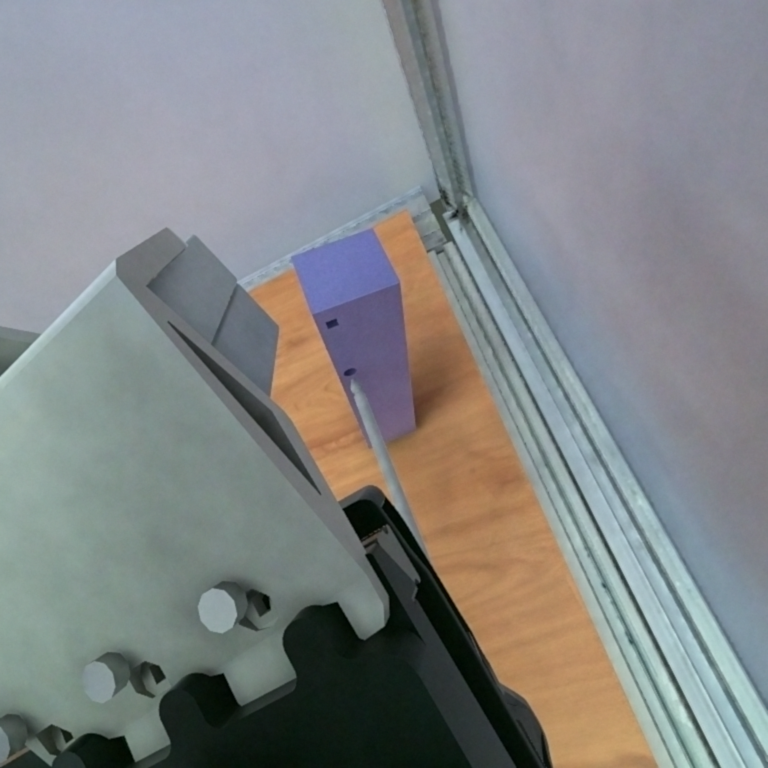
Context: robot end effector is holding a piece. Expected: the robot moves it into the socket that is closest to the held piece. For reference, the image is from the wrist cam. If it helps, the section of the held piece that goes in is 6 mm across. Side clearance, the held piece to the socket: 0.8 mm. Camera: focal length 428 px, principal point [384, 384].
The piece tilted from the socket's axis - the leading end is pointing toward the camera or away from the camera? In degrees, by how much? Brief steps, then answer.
If it were straight, the piece would be seen about 61° from end-on
It's seen about 52° from end-on
Its back end leans 61 - 52 = 9° toward the camera, so its leading end points away from the camera
Answer: Away, 9 deg

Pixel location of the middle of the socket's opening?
[350, 372]

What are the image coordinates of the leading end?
[353, 379]

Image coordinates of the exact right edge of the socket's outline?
[356, 369]

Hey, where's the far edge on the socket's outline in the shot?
[351, 375]

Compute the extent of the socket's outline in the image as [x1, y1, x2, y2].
[343, 368, 356, 376]

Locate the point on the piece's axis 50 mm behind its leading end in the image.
[383, 457]

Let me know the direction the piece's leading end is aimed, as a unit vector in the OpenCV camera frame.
[-0.32, -0.74, 0.59]

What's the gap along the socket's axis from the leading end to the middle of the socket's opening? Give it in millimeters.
4.9 mm

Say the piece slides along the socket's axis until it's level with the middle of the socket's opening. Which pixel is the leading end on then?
[350, 372]

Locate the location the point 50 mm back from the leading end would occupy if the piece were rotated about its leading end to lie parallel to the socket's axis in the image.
[385, 463]
